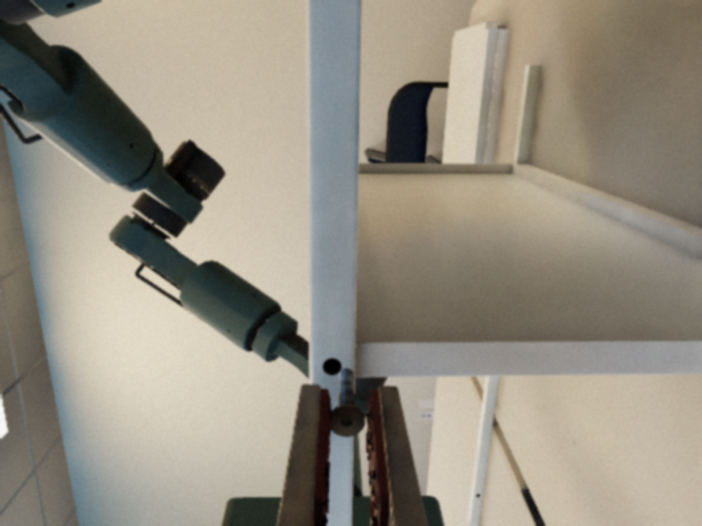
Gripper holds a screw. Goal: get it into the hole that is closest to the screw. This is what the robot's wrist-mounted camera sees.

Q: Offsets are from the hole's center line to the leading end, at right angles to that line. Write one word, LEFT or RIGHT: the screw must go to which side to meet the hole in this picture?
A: LEFT
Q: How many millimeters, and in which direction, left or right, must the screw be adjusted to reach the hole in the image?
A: 4.5 mm, left
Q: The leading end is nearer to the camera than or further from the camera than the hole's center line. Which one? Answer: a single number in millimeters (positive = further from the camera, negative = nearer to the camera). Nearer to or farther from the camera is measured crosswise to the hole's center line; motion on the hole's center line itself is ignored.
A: -1.7
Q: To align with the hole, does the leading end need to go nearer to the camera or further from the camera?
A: Further
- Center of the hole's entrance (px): (332, 366)
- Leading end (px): (346, 373)
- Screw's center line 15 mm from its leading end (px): (346, 399)
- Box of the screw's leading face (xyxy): [338, 367, 353, 380]
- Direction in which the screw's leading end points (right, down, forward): [-0.02, -0.32, 0.95]
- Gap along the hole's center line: 8.1 mm
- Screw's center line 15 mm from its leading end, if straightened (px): (347, 398)
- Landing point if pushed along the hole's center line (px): (345, 361)
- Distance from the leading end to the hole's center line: 4.8 mm
